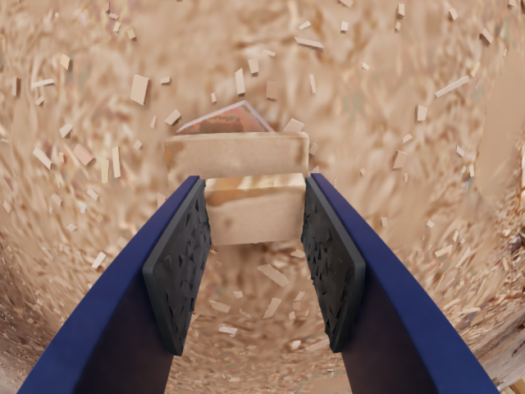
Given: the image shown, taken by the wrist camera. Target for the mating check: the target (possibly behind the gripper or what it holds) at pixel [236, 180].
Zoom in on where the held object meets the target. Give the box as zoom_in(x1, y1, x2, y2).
zoom_in(90, 10, 400, 320)
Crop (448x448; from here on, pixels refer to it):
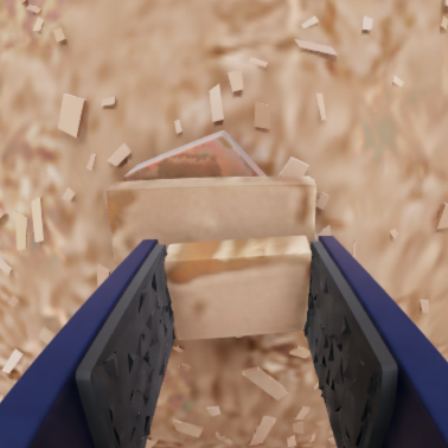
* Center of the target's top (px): [211, 246]
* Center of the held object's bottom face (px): [239, 281]
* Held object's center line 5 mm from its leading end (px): [239, 293]
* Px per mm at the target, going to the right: 3.8
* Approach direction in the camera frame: [-0.02, -0.46, 0.89]
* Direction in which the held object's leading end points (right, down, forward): [-0.02, -0.53, 0.85]
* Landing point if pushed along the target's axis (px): [239, 266]
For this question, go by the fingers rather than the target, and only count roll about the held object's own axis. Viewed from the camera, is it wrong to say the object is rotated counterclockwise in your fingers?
No
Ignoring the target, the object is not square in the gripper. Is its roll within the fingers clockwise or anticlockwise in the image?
Anticlockwise
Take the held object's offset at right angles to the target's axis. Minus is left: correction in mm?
-7.8 mm
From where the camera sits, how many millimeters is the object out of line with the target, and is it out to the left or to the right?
7.8 mm, to the right
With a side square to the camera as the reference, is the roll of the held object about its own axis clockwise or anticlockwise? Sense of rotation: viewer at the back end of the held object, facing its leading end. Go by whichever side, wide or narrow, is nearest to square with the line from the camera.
Anticlockwise
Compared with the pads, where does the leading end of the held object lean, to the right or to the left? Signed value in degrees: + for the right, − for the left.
0
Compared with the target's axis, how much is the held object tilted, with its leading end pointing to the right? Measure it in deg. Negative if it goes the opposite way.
-1
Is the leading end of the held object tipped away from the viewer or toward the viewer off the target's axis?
Toward
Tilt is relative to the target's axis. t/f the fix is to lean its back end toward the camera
true
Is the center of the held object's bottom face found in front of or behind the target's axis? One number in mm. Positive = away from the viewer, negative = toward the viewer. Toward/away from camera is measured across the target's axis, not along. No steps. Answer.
5.3
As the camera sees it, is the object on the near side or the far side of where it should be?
the far side
